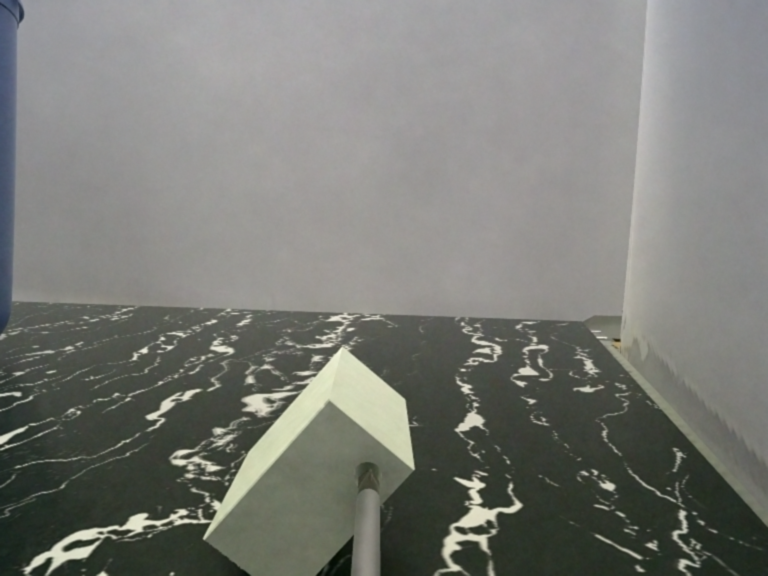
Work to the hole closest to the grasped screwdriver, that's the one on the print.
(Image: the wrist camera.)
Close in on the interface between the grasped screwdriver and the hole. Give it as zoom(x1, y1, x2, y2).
zoom(320, 410, 420, 510)
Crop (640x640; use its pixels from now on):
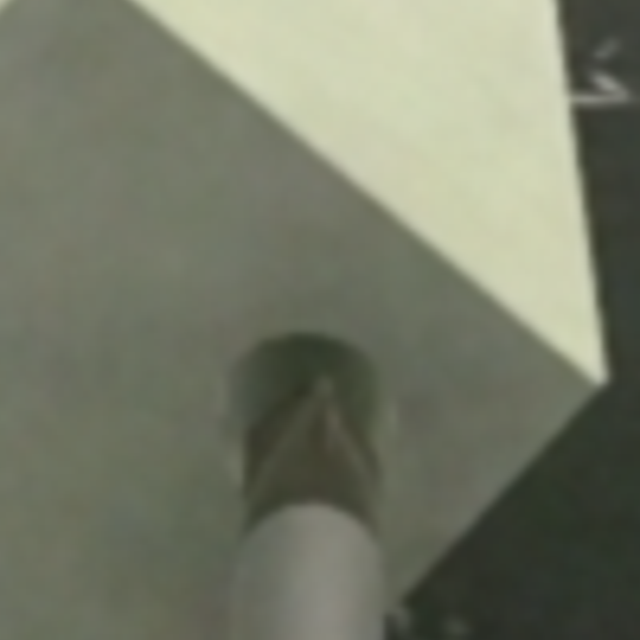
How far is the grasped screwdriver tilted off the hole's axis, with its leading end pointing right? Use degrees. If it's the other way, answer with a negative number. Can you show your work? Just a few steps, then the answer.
Leading end at [315, 391]
10 mm back along its center line: [311, 500]
If it were straight, that would be at [311, 503]
The difference has a component of 0.1 px right
At about 23.73 px/mm, that's 0.1 / 23.73 = 0.0 mm
Its tail end leans asin(0.0 / 10) = 0° that way
Final answer: 0
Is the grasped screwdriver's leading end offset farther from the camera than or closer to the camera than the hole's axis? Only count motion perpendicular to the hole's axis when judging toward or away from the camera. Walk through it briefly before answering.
Leading end at [315, 391], hole at [303, 420]
Gap along the axis ≈ 1.8 mm
Pushed straight in, it lands at [316, 372]
Its miss has a component of 48.2 px closer to the camera
Scale that way ≈ 20.69 px/mm
Offset = 48.2 / 20.69 = 2.3 mm
Final answer: closer
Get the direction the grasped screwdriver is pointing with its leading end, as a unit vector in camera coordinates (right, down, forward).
[-0.01, -0.13, 0.99]
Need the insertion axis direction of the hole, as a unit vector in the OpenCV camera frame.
[-0.01, -0.15, 0.99]
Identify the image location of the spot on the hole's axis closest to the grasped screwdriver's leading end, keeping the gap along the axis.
[302, 439]
